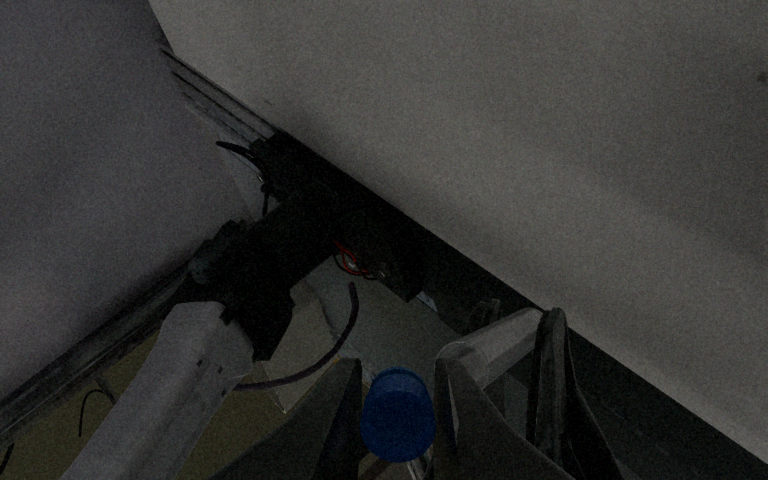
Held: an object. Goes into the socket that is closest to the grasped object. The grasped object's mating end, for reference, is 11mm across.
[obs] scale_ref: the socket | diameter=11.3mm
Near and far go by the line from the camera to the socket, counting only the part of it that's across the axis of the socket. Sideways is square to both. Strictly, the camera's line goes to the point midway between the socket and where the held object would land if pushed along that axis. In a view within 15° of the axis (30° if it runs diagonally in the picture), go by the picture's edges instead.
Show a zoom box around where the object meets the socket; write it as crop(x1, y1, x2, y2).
crop(280, 260, 500, 480)
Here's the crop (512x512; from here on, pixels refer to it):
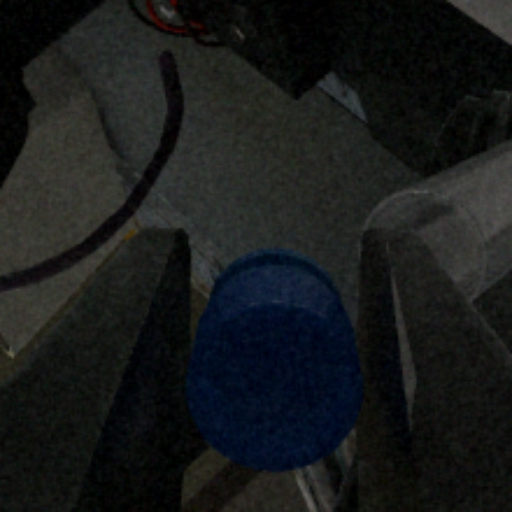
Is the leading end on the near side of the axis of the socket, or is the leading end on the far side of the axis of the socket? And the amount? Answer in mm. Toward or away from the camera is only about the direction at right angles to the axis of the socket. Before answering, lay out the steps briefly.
Leading end at (275, 305), socket at (422, 254)
Gap along the axis ≈ 19.5 mm
Pushed straight in, it lands at (352, 262)
Its miss has a component of 64.3 px to the far side
Scale that way ≈ 10.19 px/mm
Offset = 64.3 / 10.19 = 6.3 mm
Answer: far side, 6.3 mm
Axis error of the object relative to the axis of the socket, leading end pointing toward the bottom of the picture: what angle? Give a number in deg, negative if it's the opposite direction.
-18
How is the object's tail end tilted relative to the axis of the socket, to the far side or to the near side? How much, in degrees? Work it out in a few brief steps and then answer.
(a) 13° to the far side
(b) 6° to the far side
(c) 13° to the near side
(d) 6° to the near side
Leading end at (275, 305)
10 mm back along its center line: (274, 353)
If it were straight, that would be at (227, 332)
The difference has a component of 26.5 px to the near side
At about 11.8 px/mm, that's 26.5 / 11.8 = 2.2 mm
Its tail end leans asin(2.2 / 10) = 13° that way, so its leading end points to the far side
Answer: c
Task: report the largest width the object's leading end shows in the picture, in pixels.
133 px
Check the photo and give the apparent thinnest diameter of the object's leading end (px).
126 px
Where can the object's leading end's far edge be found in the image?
(221, 343)
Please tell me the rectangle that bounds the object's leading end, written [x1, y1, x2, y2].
[208, 241, 341, 369]
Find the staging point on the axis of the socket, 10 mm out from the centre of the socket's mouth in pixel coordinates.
(388, 275)
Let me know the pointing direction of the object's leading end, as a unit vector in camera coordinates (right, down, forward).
[0.02, -0.16, 0.99]
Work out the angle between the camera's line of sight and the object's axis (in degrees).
21°
